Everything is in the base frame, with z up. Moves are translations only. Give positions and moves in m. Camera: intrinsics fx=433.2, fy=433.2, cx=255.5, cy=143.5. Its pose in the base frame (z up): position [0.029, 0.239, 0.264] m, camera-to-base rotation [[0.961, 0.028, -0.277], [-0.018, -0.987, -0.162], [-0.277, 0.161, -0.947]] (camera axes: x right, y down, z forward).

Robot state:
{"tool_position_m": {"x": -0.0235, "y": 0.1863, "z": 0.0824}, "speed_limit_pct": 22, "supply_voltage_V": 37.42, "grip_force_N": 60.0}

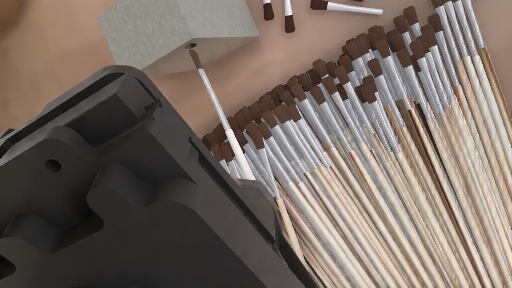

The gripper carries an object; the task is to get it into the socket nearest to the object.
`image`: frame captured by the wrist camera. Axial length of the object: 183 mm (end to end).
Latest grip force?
60.0 N
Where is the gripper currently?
{"x": -0.0235, "y": 0.1863, "z": 0.0824}
